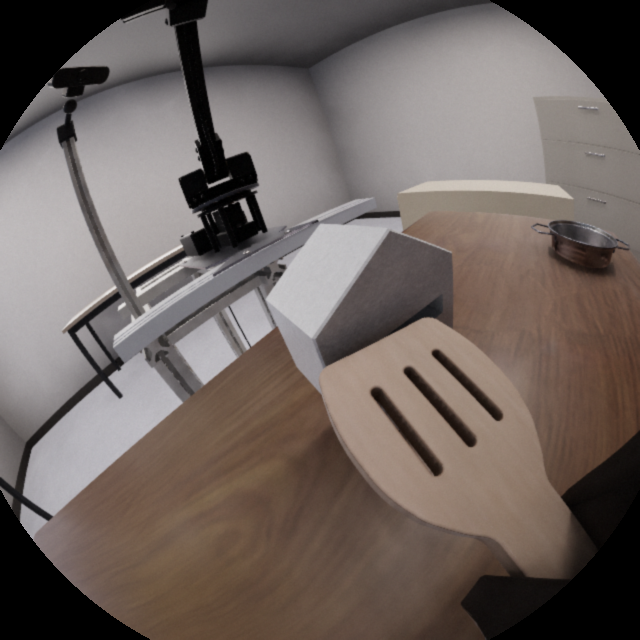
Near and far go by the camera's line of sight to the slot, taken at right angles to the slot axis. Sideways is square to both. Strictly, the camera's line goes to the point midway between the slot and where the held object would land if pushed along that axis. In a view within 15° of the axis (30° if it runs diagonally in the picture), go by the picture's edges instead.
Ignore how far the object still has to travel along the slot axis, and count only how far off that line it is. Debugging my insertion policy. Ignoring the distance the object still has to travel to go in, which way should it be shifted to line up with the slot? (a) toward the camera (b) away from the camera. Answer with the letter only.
b
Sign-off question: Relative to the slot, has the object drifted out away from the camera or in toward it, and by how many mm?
In toward the camera, 14 mm
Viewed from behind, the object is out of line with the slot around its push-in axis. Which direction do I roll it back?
Counterclockwise
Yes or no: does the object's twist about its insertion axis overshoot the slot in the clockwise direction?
Yes
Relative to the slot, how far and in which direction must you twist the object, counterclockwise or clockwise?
Twist it 4.0° counterclockwise.
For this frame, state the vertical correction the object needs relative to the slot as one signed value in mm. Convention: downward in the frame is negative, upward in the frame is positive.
+8 mm
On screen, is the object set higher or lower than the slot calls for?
lower
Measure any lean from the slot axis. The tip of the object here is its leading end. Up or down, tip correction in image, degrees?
Down 13.6°
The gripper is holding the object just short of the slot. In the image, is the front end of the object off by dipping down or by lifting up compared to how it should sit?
up
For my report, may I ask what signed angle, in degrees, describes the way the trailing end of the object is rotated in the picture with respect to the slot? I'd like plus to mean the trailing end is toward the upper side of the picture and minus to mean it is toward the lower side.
-13.6°
